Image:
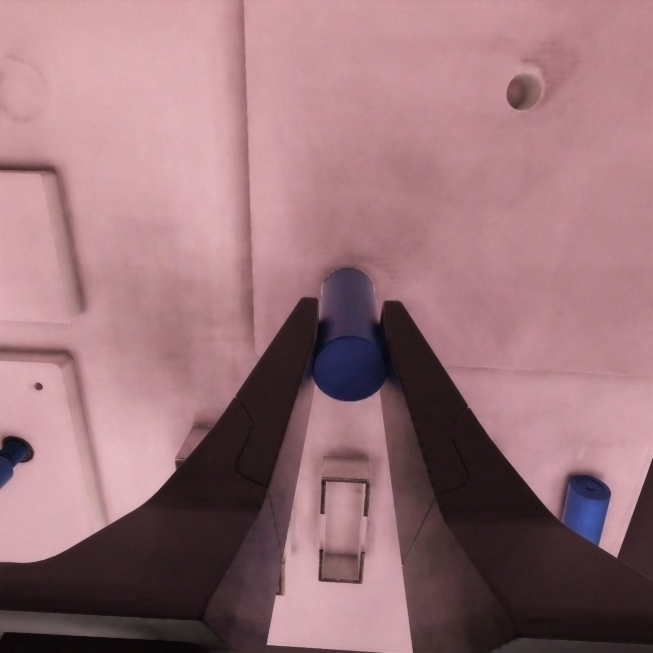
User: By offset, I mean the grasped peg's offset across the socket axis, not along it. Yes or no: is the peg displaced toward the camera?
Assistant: Yes

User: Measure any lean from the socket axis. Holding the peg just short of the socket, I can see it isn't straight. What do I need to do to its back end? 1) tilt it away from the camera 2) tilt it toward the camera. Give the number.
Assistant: 2

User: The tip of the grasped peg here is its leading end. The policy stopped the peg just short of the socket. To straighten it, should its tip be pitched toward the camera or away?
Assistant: Its tip should be pitched away from the camera.
